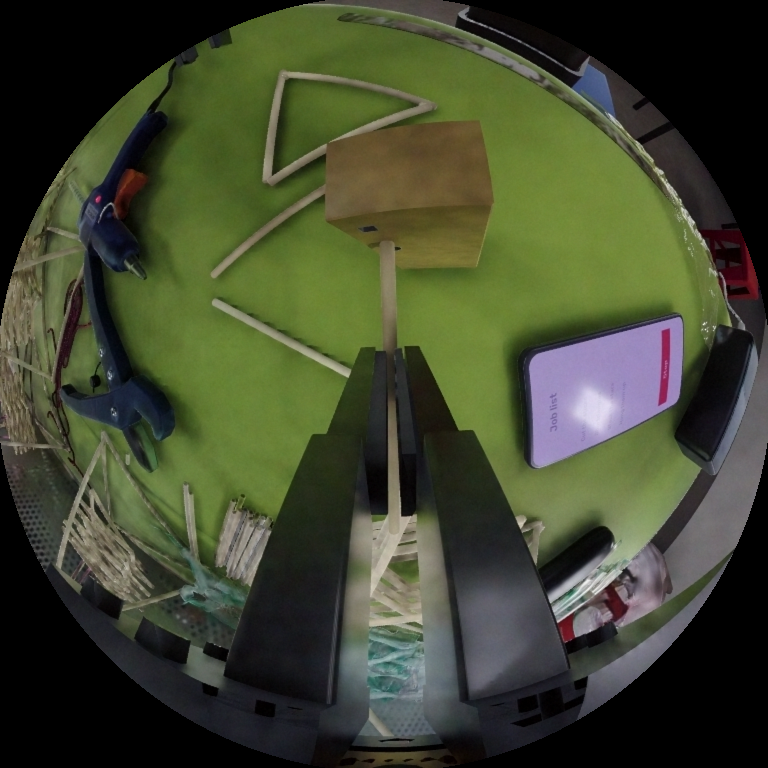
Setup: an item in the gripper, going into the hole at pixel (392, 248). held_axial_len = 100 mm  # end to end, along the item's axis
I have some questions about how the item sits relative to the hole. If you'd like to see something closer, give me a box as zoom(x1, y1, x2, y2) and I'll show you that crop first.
zoom(300, 210, 450, 360)
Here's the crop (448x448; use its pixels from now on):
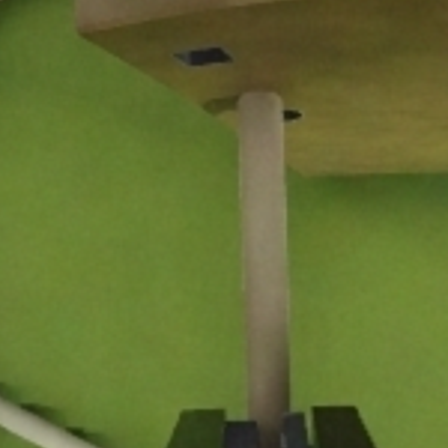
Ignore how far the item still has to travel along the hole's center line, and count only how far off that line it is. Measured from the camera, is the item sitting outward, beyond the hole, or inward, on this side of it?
Inward
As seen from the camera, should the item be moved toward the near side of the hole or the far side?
far
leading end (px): (259, 95)
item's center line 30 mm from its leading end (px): (269, 403)
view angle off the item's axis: 73 deg
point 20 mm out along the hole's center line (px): (282, 297)
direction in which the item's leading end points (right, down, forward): [-0.03, -0.97, -0.23]
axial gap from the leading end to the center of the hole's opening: 0 mm
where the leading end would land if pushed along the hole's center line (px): (259, 93)
